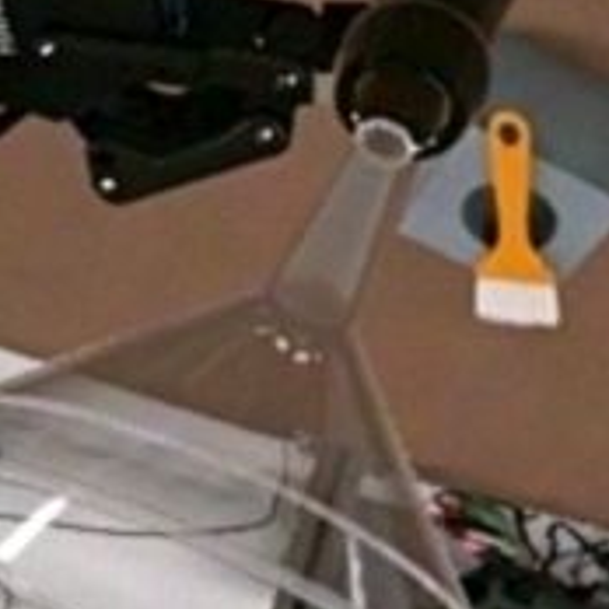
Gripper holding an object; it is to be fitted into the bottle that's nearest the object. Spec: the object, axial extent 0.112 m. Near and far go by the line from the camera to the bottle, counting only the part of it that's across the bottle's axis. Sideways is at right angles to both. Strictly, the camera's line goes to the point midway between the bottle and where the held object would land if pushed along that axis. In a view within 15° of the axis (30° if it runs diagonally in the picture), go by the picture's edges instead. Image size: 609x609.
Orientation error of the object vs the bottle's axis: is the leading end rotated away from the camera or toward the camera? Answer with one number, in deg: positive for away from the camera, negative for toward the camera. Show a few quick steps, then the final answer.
If it were straight, the object would be seen about 44° from end-on
It's seen about 46° from end-on
Its tail end leans 46 - 44 = 2° away from the camera, so its leading end points toward the camera
So: -2
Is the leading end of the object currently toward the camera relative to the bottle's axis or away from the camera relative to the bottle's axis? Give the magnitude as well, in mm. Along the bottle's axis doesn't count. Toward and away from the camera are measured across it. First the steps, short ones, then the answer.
Leading end at x=385, y=141, bottle at x=398, y=109
Gap along the axis ≈ 7.9 mm
Pushed straight in, it lands at x=395, y=116
Its miss has a component of 7.8 px away from the camera
Scale that way ≈ 3.6 px/mm
Offset = 7.8 / 3.6 = 2.2 mm
So: away, 2.2 mm
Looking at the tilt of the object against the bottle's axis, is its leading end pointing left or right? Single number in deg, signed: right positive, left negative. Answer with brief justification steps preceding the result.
Leading end at x=385, y=141
50 mm back along its center line: x=295, y=331
If it were straight, that would be at x=313, y=333
The difference has a component of 17.8 px left
At about 5.82 px/mm, that's 17.8 / 5.82 = 3.1 mm
Its tail end leans asin(3.1 / 50) = 4° that way, so its leading end points right
So: 4
